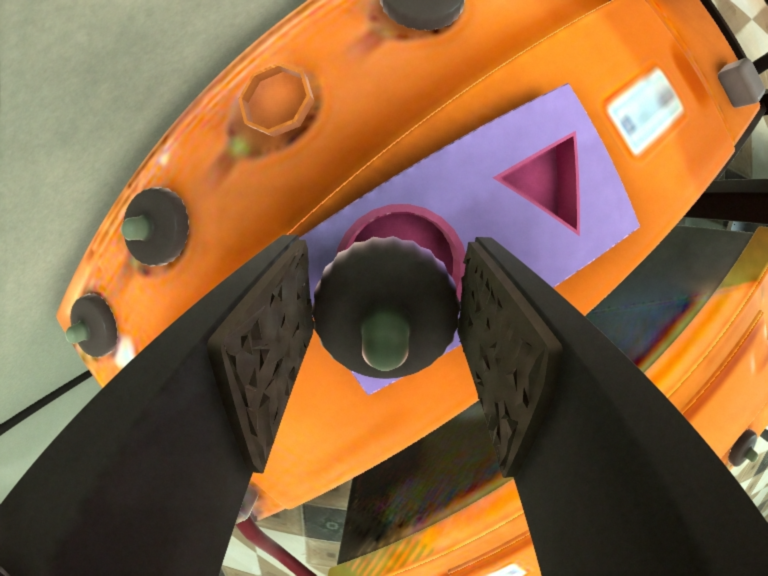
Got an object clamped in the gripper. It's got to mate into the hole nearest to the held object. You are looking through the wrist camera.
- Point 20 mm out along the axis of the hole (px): [401, 283]
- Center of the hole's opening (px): [401, 271]
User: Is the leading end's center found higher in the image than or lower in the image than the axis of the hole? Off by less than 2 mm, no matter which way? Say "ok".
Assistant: Lower
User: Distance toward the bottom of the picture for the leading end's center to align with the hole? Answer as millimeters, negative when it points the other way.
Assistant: -4.6
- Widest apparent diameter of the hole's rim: 119 px
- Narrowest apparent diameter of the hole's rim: 117 px
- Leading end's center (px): [386, 303]
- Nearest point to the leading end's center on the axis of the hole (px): [401, 285]
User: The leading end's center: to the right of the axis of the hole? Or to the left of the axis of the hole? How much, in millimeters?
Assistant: 3.9 mm left
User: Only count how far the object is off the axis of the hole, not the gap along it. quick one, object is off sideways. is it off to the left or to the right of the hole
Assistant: to the left
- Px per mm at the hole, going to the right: 3.2
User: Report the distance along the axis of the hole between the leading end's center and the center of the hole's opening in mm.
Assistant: Unclear from nearly end-on: roughly 13 to 25 mm. A look from the side would help.
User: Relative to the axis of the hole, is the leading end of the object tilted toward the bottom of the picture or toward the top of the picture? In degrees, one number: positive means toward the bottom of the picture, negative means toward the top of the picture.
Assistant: -11
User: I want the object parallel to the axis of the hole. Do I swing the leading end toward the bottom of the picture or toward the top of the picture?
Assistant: Down
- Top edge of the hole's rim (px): [401, 211]
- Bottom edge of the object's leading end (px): [386, 361]
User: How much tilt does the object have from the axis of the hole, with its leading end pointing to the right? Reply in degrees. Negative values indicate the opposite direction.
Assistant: -1
